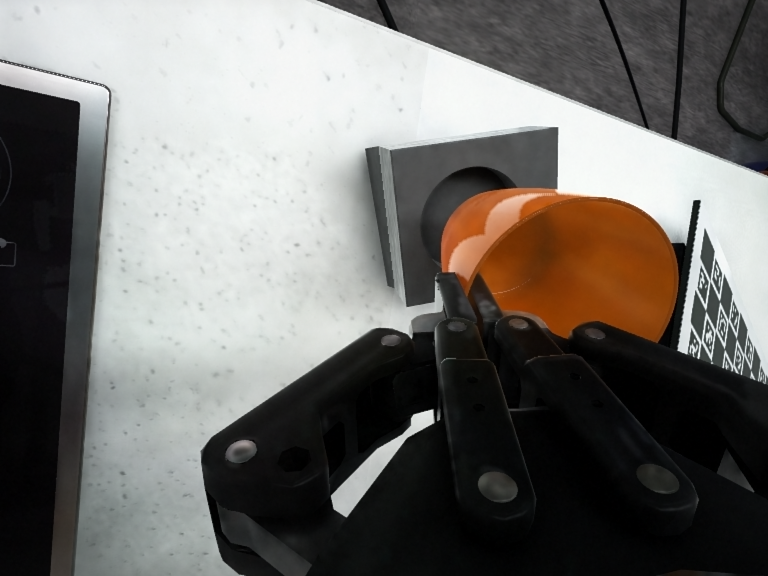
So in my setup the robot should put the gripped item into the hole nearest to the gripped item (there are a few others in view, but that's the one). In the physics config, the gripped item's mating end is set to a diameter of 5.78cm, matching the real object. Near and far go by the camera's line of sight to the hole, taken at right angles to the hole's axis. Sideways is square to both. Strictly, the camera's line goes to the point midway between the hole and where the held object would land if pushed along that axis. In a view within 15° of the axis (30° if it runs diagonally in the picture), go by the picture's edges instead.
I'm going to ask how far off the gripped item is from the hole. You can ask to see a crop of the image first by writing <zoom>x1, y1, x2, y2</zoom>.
<zoom>390, 110, 690, 410</zoom>
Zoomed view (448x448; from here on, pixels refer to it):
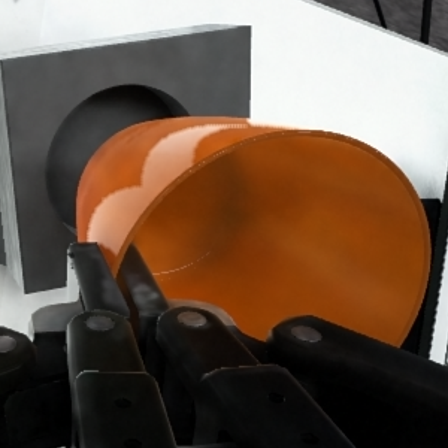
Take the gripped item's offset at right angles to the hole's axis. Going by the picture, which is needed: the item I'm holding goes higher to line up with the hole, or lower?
higher
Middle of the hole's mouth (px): (125, 168)
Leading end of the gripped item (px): (149, 194)
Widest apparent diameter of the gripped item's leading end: 155 px
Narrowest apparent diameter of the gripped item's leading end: 134 px
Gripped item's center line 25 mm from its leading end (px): (178, 220)
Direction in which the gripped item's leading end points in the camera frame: [-0.15, -0.39, 0.91]
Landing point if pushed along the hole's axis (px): (120, 177)
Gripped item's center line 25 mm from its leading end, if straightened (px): (182, 215)
